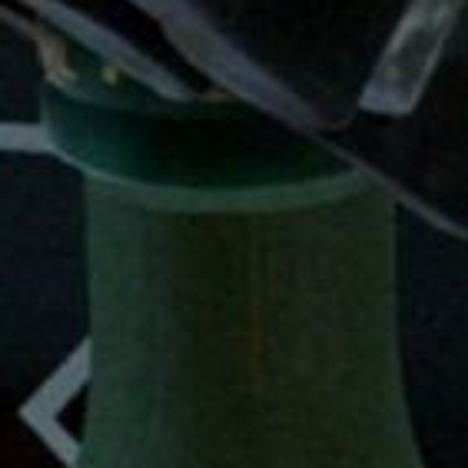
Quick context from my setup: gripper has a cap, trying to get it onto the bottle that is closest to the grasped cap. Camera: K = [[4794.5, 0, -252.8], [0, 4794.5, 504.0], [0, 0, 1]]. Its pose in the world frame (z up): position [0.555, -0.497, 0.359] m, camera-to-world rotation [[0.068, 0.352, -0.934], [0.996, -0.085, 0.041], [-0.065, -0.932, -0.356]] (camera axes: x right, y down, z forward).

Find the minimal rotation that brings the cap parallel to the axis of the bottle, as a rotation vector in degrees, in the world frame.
[0, -1, 0]

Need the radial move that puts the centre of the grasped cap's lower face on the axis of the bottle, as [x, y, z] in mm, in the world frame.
[-5.6, 1.0, 0.0]

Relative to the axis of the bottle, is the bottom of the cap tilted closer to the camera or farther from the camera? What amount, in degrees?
farther, 1°

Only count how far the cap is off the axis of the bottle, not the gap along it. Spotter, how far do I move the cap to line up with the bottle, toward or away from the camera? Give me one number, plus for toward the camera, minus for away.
-5.7 mm

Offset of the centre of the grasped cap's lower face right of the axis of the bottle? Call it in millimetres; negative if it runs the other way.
-0.1

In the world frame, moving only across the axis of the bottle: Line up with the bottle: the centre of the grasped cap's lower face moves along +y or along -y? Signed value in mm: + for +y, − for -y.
1.0
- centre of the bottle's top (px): x=238, y=166
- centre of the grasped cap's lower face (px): x=235, y=135
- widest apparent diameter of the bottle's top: 310 px
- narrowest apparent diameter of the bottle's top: 91 px
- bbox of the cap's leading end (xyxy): [43, 78, 429, 197]
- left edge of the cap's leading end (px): x=42, y=141
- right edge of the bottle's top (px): x=395, y=160
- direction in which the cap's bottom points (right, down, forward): [0.06, 0.93, 0.37]
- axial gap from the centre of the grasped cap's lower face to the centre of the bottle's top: 4.3 mm
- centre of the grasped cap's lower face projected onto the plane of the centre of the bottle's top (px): x=237, y=187
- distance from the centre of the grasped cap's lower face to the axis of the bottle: 5.7 mm
